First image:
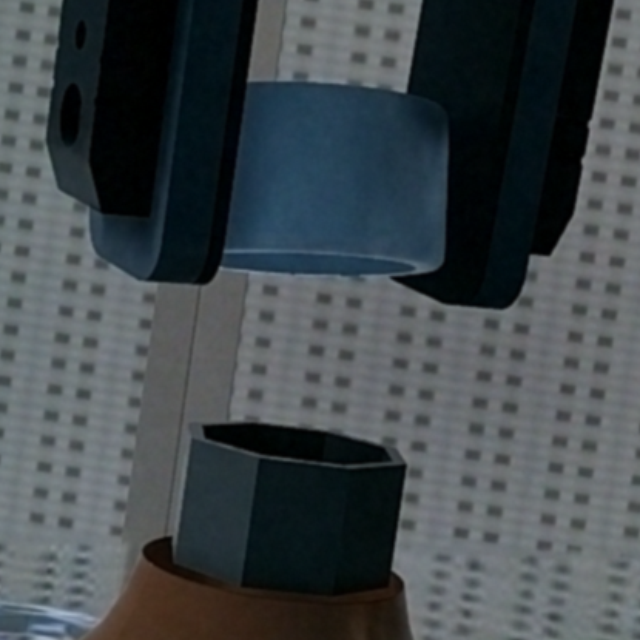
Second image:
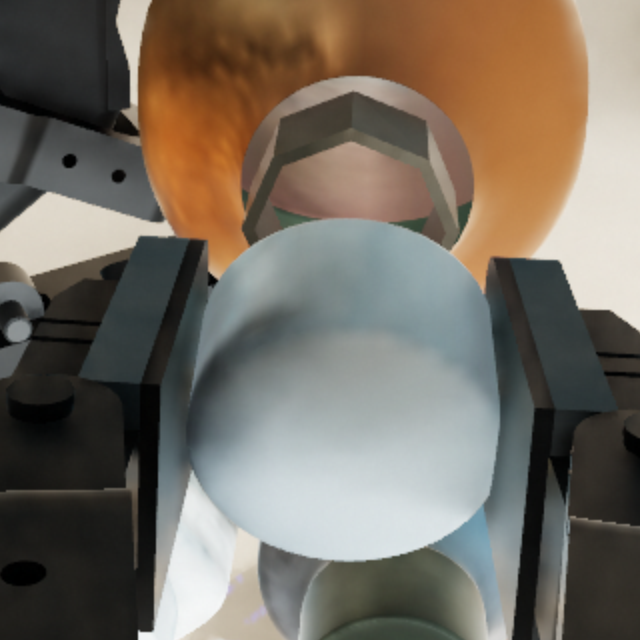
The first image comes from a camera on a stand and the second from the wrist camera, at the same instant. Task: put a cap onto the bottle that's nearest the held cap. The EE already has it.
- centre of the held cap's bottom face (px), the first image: [304, 264]
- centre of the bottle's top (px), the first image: [296, 442]
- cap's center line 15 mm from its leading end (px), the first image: [310, 124]
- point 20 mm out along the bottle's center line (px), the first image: [323, 255]
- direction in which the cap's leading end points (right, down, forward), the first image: [-0.03, 1.00, -0.07]
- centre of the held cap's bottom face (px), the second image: [348, 334]
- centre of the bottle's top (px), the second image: [350, 231]
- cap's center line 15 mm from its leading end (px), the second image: [345, 435]
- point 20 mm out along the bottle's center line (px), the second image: [346, 308]
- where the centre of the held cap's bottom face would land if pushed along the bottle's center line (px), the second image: [351, 259]
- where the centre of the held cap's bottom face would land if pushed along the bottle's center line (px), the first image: [280, 435]

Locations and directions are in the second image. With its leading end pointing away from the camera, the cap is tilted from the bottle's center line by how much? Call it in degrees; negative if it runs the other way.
-12

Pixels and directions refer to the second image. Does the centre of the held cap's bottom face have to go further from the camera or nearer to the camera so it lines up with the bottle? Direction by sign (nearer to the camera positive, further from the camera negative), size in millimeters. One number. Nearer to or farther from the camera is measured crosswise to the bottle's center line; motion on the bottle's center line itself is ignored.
+3

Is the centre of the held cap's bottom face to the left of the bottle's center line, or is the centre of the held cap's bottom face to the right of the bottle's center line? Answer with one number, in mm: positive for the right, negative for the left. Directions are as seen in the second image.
0
